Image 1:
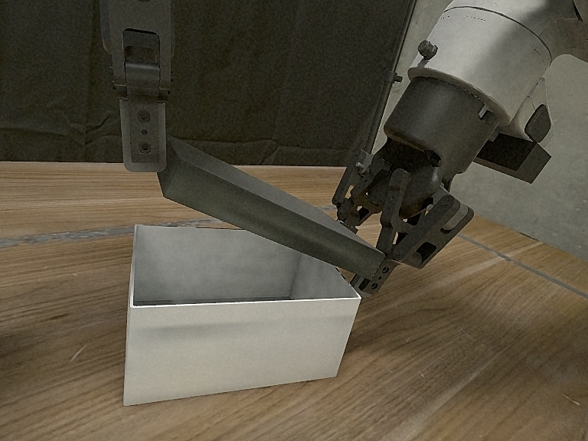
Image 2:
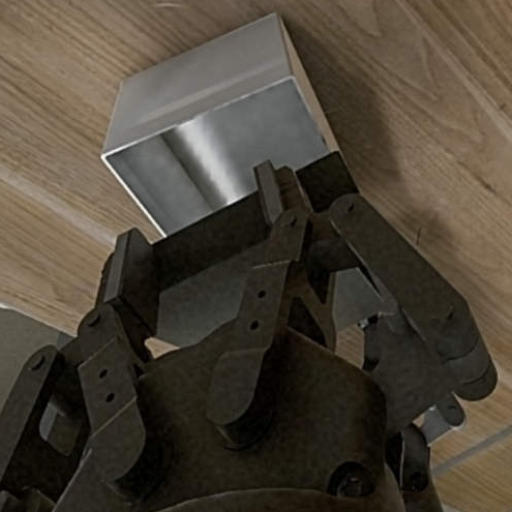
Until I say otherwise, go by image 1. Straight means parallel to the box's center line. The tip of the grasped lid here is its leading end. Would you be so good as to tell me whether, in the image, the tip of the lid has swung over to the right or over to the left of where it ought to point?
It has swung 16° over to the left.
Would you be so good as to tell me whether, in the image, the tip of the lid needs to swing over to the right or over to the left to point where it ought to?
It needs to swing 16° over to the right.
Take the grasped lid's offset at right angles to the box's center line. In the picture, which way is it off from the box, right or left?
right
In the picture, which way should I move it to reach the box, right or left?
left
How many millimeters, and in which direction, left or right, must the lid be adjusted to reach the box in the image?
5 mm, left
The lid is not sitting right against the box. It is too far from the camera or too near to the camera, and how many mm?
Too far from the camera, by 8 mm.
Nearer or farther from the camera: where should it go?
nearer
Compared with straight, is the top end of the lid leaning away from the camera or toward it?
Away
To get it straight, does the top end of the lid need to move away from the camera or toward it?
Toward
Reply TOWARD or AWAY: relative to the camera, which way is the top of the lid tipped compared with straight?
AWAY
